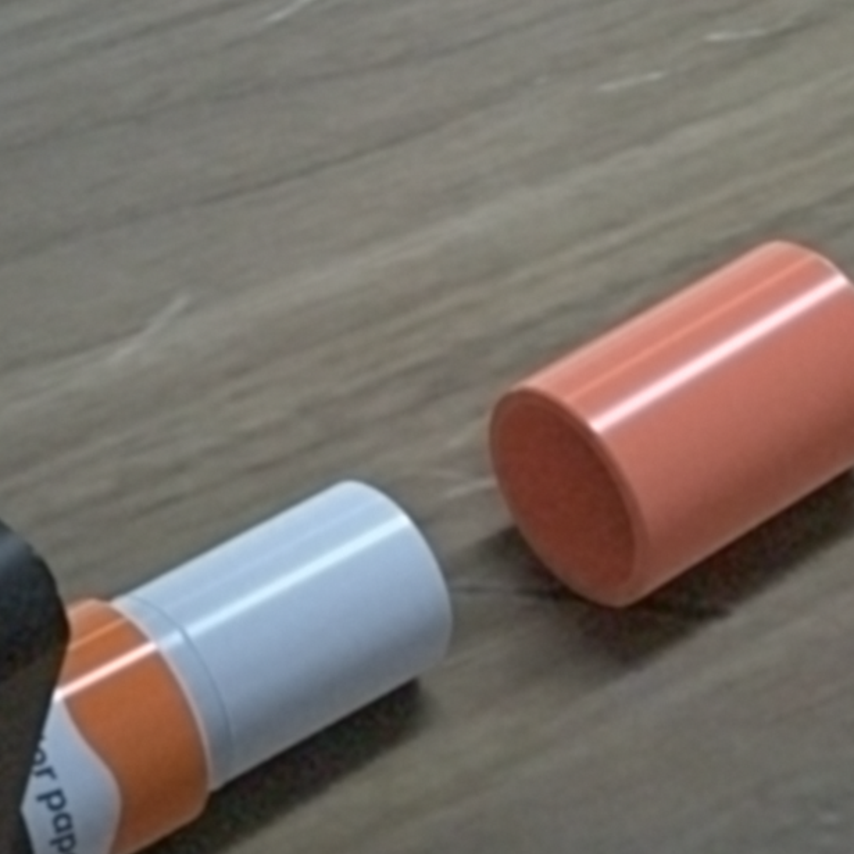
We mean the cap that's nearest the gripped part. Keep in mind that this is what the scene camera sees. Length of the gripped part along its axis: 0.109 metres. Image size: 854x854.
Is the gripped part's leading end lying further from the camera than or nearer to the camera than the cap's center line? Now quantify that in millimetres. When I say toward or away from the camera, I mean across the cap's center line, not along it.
5.0 mm further

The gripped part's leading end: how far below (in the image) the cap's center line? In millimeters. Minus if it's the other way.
-2.6

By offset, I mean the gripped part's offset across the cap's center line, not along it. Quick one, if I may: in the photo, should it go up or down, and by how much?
Down, 2.6 mm

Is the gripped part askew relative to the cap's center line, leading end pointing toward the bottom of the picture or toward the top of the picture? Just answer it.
Down

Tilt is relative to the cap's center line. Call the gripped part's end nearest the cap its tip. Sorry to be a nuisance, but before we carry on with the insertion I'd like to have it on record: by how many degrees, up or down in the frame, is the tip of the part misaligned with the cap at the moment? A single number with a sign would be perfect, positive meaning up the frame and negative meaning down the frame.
-2°

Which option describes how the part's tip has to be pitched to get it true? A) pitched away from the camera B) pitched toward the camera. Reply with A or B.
B

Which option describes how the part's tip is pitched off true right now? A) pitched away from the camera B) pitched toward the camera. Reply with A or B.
A
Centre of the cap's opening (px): [566, 498]
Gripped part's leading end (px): [387, 574]
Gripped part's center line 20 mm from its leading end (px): [229, 658]
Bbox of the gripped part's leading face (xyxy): [322, 480, 452, 667]
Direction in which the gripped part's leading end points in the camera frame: [0.75, -0.38, 0.54]
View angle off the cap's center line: 62°
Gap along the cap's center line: 19.4 mm
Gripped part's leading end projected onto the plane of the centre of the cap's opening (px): [533, 487]
